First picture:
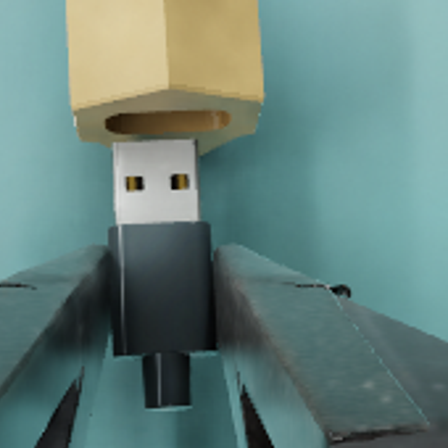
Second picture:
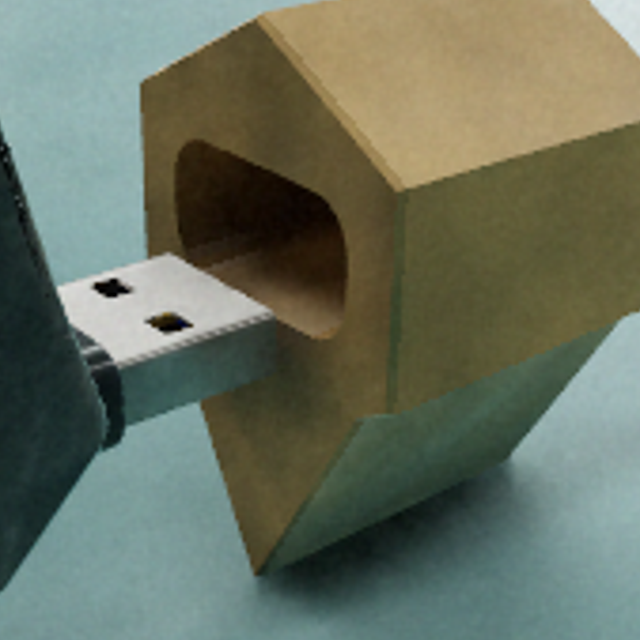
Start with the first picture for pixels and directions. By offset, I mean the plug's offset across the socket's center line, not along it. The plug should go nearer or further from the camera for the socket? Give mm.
Nearer, 5 mm.

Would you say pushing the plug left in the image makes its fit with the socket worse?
Yes

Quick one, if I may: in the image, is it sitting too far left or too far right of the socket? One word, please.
left
